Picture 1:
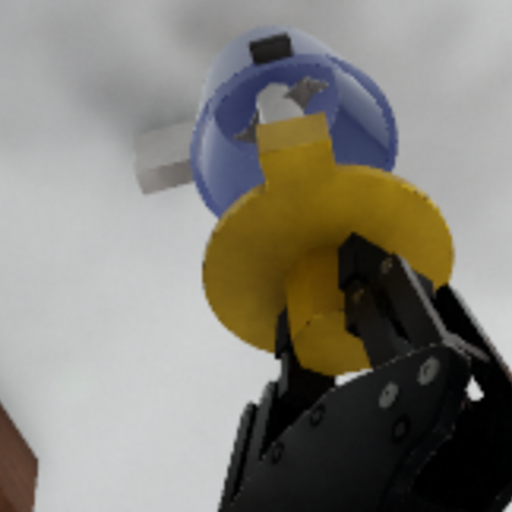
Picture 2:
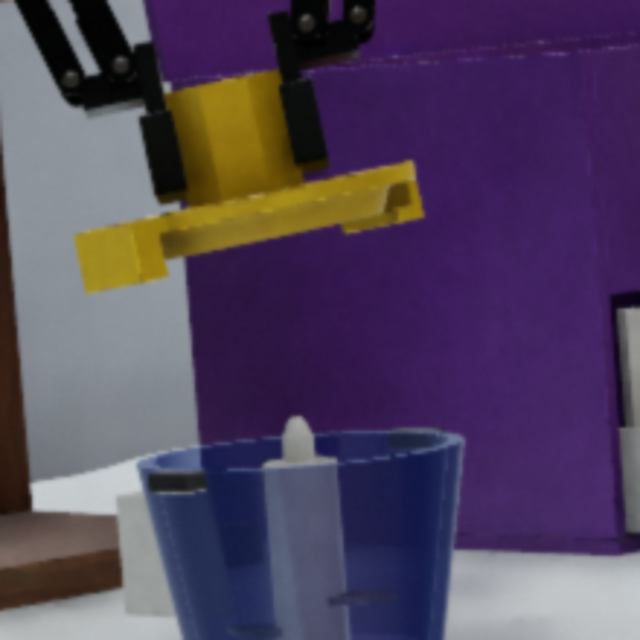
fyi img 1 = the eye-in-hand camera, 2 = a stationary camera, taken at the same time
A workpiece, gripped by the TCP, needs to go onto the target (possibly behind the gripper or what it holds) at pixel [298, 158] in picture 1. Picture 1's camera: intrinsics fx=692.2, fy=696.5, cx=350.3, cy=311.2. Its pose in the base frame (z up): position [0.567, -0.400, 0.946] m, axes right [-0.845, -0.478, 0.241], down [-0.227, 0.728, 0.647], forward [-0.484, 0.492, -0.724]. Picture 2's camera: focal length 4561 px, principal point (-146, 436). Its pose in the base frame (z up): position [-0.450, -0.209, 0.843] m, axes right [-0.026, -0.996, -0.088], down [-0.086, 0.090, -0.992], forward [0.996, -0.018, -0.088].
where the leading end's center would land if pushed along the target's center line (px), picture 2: (274, 453)
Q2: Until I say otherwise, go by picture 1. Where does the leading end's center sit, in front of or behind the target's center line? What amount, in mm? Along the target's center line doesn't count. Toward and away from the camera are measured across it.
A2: 6.2 mm behind
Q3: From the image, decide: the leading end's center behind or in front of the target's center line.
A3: behind
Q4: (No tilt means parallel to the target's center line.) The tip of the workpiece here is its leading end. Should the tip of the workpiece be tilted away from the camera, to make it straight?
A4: Yes
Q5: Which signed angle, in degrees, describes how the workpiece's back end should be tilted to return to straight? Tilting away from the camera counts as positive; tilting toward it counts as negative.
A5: -2.9°
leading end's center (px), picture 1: (325, 248)
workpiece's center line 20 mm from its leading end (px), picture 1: (334, 298)
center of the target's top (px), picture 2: (300, 450)
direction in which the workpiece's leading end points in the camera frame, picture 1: [-0.14, -0.72, 0.68]
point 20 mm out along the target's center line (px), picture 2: (292, 353)
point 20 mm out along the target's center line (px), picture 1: (310, 190)
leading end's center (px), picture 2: (259, 254)
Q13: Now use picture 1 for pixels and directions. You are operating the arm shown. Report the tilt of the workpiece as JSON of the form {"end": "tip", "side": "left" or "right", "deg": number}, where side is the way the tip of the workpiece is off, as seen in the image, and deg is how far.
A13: {"end": "tip", "side": "right", "deg": 6.9}
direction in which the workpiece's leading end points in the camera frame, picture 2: [0.21, 0.98, 0.04]
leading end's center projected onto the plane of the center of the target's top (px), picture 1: (299, 175)
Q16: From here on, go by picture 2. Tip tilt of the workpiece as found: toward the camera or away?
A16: As found, the tip is tilted 2.1° toward the camera.
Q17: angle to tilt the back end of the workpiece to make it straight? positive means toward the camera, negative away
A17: +2.1°
